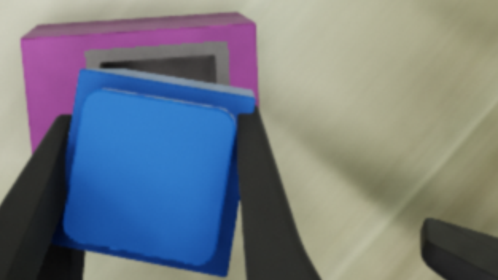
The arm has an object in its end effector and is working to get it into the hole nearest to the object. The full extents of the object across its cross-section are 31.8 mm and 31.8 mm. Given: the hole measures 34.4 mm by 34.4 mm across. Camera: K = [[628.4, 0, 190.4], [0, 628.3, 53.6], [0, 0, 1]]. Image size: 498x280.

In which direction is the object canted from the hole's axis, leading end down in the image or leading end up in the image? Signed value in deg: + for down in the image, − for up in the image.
11
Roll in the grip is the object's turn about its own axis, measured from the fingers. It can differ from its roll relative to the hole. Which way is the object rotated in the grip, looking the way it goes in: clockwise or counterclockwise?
clockwise
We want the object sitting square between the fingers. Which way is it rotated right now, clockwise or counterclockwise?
Right now it's rotated clockwise, by 11°.
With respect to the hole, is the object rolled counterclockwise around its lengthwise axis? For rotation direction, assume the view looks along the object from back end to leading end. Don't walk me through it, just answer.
no
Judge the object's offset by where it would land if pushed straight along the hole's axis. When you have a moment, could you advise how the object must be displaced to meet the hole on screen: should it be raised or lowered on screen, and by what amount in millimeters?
Lowered, 3.2 mm
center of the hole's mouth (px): [161, 114]
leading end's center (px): [176, 145]
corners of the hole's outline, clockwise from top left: [99, 62], [215, 54], [220, 164], [108, 174]
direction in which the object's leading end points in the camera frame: [0.09, 0.02, 1.00]
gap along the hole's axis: 40.2 mm
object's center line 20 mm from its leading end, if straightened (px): [182, 175]
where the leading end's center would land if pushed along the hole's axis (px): [167, 104]
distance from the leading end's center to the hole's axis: 3.6 mm
